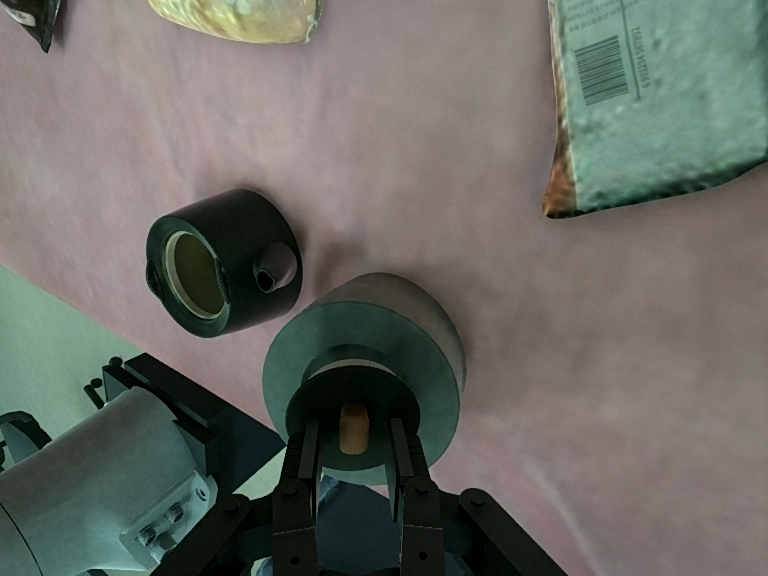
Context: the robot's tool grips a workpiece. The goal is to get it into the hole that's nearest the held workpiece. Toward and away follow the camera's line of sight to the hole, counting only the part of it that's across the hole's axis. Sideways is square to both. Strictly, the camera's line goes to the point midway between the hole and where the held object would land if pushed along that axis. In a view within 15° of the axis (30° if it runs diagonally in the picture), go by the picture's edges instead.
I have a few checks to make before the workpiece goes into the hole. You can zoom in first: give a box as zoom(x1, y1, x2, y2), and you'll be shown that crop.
zoom(280, 280, 510, 510)
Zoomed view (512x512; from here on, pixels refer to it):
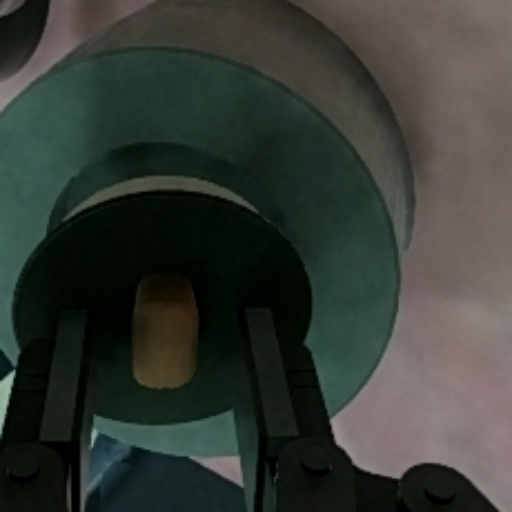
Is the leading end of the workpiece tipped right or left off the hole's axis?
left
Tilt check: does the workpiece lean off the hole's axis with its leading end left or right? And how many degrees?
left, 19°
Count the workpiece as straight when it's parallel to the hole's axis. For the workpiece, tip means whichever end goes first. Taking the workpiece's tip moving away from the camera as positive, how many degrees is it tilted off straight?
-2°
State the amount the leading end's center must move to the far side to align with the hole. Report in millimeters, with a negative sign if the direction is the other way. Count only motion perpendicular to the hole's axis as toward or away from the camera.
8.9
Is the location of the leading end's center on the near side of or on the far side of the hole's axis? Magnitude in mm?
near side, 8.9 mm
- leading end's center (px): (163, 272)
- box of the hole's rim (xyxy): [45, 142, 299, 379]
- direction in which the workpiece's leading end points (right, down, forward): [-0.08, -0.43, 0.90]
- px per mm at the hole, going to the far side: 3.7
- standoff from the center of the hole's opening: 17.3 mm
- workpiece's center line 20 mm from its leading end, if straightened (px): (134, 324)
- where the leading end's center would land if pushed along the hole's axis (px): (183, 233)
